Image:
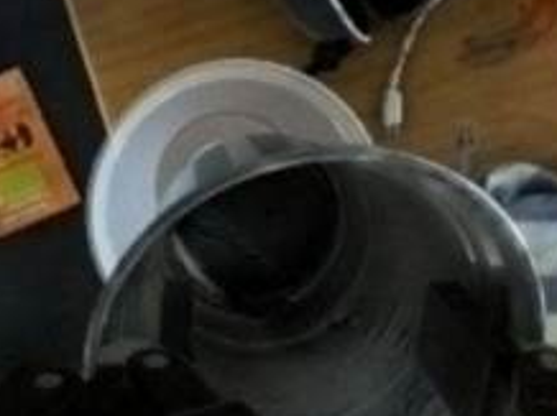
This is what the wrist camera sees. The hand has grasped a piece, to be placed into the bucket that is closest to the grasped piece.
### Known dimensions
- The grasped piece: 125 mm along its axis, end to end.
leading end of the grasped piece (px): x=250, y=219
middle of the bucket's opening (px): x=234, y=219
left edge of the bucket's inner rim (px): x=92, y=219
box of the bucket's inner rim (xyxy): [93, 68, 379, 353]
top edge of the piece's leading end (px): x=254, y=132
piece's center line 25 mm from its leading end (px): x=257, y=239
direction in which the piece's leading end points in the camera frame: [-0.01, -0.42, 0.91]
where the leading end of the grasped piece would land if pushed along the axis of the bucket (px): x=250, y=217
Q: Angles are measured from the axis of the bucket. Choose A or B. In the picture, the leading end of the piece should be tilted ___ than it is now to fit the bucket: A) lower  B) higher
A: A
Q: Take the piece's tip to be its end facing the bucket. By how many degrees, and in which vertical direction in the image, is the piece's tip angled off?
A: 8° up
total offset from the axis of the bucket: 6 mm
